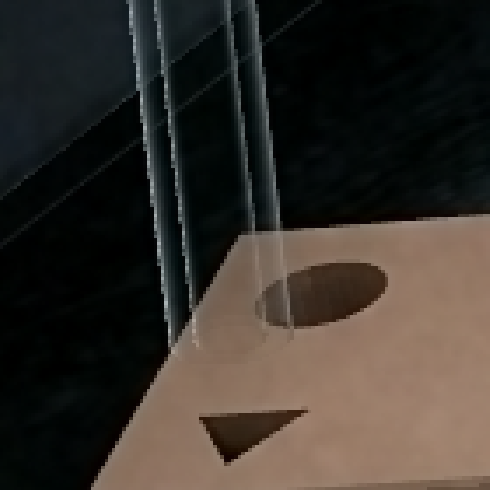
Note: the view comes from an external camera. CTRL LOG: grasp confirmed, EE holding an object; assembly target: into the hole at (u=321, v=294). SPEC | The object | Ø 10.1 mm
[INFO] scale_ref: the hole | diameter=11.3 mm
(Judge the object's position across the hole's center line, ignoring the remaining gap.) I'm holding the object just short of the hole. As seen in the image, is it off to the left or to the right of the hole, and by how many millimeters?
To the left, 8.1 mm
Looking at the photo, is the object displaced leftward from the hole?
Yes
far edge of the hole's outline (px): (313, 265)
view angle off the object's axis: 67 deg
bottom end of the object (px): (231, 340)
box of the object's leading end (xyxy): [170, 314, 293, 365]
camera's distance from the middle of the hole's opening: 57.4 cm
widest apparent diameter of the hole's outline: 137 px
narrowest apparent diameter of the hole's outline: 59 px
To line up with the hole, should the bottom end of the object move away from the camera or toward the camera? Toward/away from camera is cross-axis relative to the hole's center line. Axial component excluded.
away
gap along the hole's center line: 0.8 mm
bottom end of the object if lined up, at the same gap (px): (319, 285)
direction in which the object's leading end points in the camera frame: [0.10, 0.92, 0.39]
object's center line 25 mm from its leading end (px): (198, 57)
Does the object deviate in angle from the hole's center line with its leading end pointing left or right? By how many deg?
left, 7 deg
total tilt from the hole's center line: 8 deg
